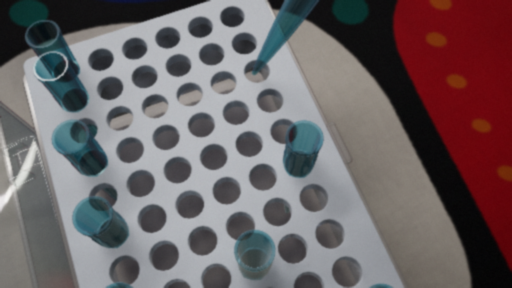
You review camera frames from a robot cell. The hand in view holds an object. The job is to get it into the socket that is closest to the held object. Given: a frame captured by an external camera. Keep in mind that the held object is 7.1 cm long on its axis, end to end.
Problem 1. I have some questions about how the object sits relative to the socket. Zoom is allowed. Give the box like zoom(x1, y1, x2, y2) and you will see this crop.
zoom(200, 0, 310, 110)
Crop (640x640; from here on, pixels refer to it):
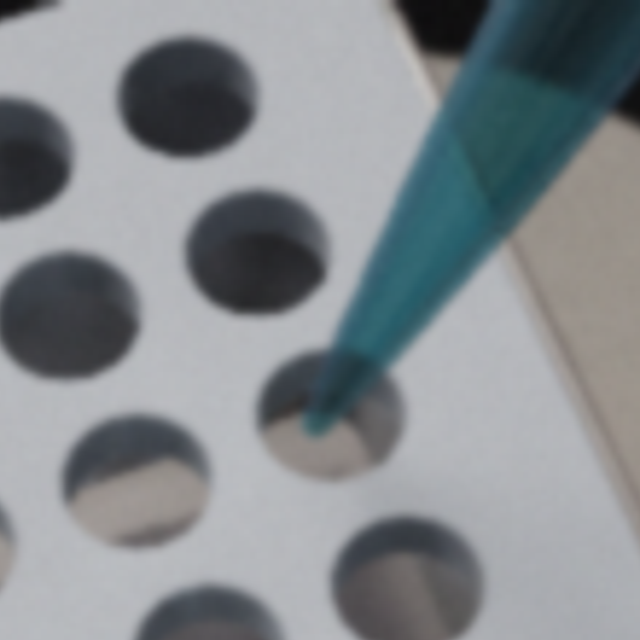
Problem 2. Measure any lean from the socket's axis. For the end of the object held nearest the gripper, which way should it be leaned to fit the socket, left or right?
left
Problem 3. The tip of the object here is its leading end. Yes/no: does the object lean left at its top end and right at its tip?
no
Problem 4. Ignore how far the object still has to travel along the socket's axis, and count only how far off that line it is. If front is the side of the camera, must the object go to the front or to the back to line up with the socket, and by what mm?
To the back, 1.4 mm.
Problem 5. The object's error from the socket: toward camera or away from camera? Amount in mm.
Toward camera, 1.4 mm.
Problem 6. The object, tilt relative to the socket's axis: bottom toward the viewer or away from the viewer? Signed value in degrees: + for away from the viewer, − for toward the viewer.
+5
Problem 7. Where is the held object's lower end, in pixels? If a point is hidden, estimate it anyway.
[314, 425]
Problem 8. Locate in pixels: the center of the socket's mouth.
[331, 414]
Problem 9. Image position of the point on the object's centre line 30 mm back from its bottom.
[511, 122]
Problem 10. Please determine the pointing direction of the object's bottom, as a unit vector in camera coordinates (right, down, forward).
[-0.28, 0.30, 0.91]
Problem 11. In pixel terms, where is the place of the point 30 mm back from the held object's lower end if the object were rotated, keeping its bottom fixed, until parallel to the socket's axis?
[308, 60]
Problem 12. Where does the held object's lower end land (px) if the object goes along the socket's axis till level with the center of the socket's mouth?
[314, 438]
